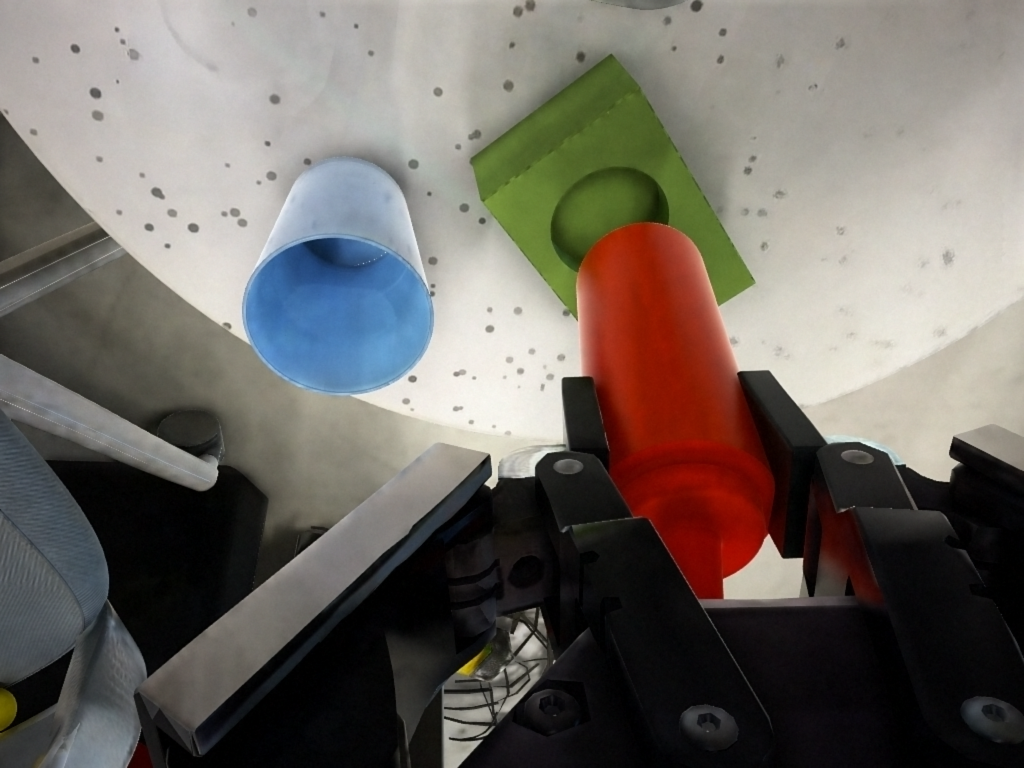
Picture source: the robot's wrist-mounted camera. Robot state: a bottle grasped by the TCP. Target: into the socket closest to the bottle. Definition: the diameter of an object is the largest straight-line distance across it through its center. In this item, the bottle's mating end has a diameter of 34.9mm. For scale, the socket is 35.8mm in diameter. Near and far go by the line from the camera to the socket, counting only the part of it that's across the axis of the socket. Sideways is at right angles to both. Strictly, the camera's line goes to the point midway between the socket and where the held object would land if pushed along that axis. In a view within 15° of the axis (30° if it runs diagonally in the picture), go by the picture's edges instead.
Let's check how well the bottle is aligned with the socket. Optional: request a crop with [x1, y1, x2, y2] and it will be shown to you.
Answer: [360, 0, 920, 560]
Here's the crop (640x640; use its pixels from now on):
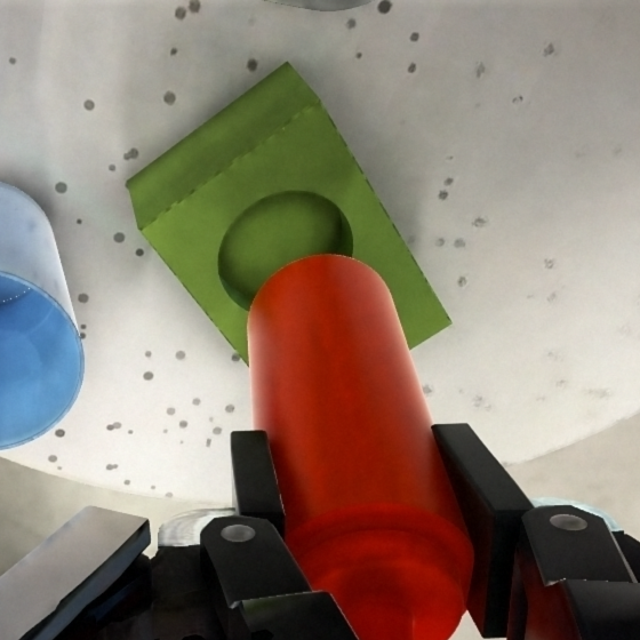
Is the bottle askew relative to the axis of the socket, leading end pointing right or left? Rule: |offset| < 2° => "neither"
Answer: right
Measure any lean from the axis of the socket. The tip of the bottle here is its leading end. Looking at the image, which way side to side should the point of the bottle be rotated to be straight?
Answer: Left
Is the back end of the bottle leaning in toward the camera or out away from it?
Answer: toward
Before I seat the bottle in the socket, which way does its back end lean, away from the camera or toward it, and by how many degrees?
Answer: Toward the camera, by 4 degrees.
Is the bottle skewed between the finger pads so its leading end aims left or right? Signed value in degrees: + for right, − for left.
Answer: -2
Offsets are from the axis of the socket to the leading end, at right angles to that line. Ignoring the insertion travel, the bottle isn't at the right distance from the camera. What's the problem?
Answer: It's too far from the camera.
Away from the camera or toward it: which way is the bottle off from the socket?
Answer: away
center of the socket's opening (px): (285, 256)
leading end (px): (319, 319)
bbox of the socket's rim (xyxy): [217, 190, 353, 316]
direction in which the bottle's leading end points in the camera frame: [-0.02, -0.57, 0.82]
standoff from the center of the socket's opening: 29 mm
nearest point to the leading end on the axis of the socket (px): (313, 310)
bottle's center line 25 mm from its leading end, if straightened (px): (348, 376)
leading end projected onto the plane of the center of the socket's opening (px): (291, 264)
